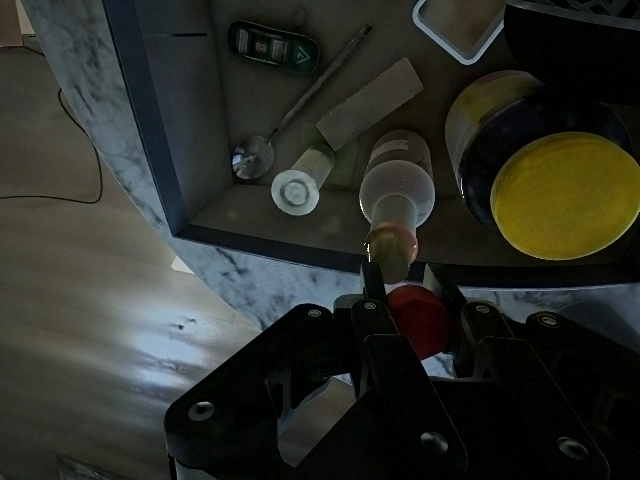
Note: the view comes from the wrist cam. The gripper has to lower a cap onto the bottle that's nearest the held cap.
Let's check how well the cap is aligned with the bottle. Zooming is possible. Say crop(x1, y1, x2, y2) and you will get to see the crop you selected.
crop(320, 210, 490, 380)
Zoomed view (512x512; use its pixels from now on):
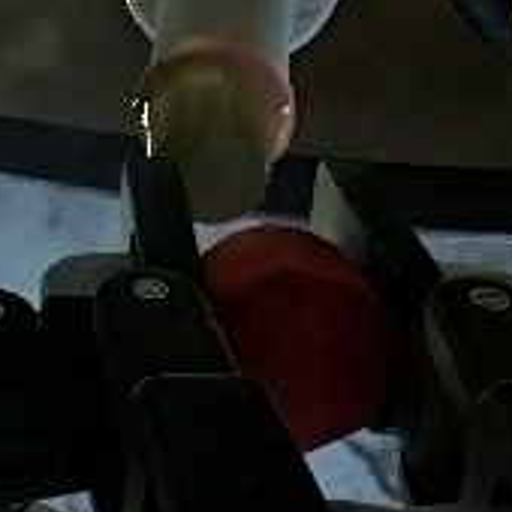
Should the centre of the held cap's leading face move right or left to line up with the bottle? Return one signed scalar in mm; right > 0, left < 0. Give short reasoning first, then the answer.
Leading end at (270, 310), bottle at (206, 176)
Gap along the axis ≈ 29.6 mm
Pushed straight on, it lands at (272, 183)
Its miss has a component of 65.9 px right
Scale that way ≈ 6.75 px/mm
Offset = 65.9 / 6.75 = 9.8 mm
Answer: -9.8
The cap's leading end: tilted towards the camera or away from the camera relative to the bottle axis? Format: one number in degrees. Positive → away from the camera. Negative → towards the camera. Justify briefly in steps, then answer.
Leading end at (270, 310)
10 mm back along its center line: (287, 346)
If it were straight, that would be at (269, 363)
The difference has a component of 16.1 px towards the camera
At about 6.37 px/mm, that's 16.1 / 6.37 = 2.5 mm
Its rear end leans asin(2.5 / 10) = 14° that way, so its leading end points away from the camera
Answer: 14
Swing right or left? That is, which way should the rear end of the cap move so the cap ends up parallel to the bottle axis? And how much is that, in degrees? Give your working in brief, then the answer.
Leading end at (270, 310)
10 mm back along its center line: (287, 346)
If it were straight, that would be at (269, 363)
The difference has a component of 17.1 px right
At about 8.57 px/mm, that's 17.1 / 8.57 = 2.0 mm
Its rear end leans asin(2.0 / 10) = 12° that way, so its leading end points left
Answer: left, 12°
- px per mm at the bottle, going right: 6.7
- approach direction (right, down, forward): [0.21, -0.48, 0.85]
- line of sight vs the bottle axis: 33°
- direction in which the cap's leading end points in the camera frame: [0.02, -0.24, 0.97]
